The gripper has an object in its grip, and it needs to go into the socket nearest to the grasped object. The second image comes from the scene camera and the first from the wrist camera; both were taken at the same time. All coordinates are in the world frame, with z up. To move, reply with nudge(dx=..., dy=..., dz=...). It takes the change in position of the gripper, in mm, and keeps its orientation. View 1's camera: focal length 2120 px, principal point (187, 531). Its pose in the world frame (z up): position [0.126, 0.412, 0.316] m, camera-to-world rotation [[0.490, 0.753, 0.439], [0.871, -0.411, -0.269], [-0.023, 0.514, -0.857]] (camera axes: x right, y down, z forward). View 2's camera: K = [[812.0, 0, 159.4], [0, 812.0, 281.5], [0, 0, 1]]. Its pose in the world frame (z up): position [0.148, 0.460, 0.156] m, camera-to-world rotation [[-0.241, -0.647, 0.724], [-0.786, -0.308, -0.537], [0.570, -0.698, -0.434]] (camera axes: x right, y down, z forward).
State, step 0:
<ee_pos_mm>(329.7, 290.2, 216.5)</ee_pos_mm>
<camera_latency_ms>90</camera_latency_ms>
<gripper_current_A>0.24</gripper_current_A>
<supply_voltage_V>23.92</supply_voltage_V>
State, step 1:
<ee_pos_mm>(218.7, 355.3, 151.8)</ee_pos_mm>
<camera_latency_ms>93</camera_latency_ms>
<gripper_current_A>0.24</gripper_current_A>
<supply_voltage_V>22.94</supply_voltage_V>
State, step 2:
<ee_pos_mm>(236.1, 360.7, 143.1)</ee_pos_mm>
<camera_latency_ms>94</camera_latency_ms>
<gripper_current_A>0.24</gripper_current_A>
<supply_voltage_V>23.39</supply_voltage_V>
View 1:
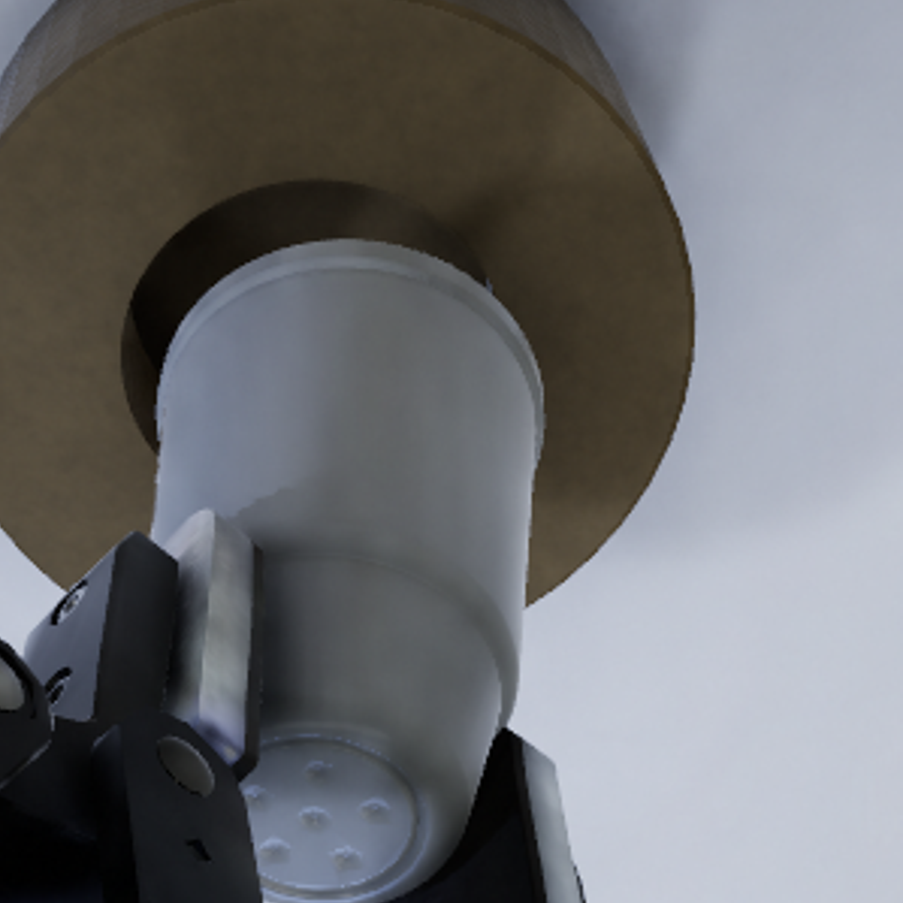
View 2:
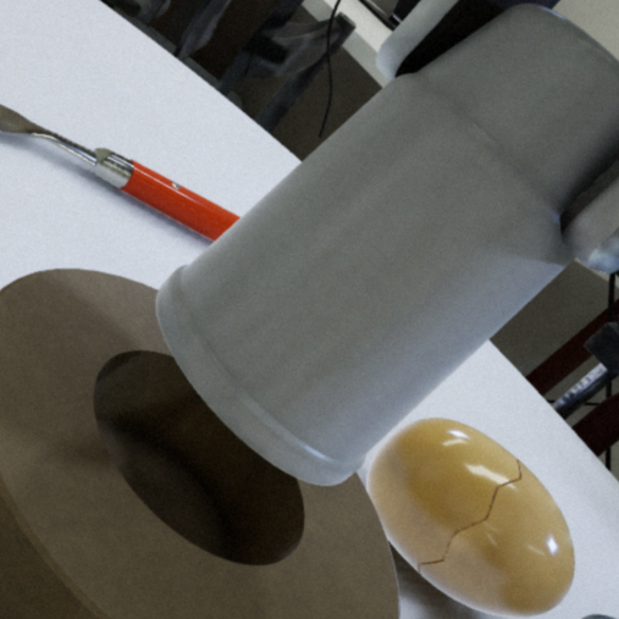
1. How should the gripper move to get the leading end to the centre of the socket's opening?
nudge(dx=1.7, dy=-5.4, dz=-19.8)
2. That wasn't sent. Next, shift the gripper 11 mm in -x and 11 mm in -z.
nudge(dx=-11.0, dy=0.0, dz=-11.0)
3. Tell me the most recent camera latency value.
94 ms
